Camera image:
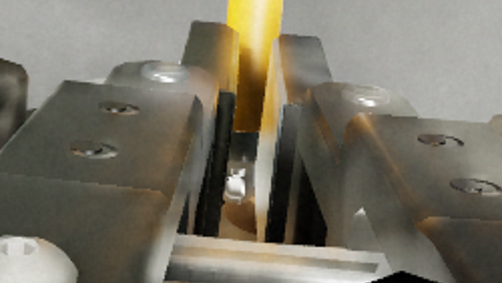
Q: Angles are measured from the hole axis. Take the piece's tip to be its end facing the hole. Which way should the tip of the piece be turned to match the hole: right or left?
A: Left
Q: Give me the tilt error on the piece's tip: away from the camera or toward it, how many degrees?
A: Toward the camera, 11°
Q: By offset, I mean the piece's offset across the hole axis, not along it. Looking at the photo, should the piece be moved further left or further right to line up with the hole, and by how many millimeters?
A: Further right, 3.4 mm
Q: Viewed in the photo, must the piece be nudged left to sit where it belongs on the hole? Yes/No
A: No
